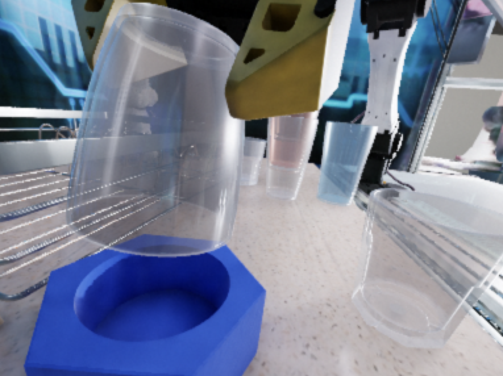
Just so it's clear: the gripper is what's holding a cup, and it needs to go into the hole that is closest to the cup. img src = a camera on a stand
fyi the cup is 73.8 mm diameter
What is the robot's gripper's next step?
Swing the cup's top 8.6° left and 2.1° toward the camera, pivoting on its bottom. Move the cup 0.9 mm toward the camera. Then push it straight in.
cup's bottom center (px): (159, 219)
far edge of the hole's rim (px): (158, 245)
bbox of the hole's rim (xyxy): [73, 245, 230, 341]
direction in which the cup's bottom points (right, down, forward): [-0.23, 0.94, 0.26]
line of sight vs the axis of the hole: 52.9°
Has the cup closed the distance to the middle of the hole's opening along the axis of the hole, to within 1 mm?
no
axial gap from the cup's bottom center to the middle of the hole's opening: 35.6 mm
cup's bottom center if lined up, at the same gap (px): (157, 220)
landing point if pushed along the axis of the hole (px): (160, 279)
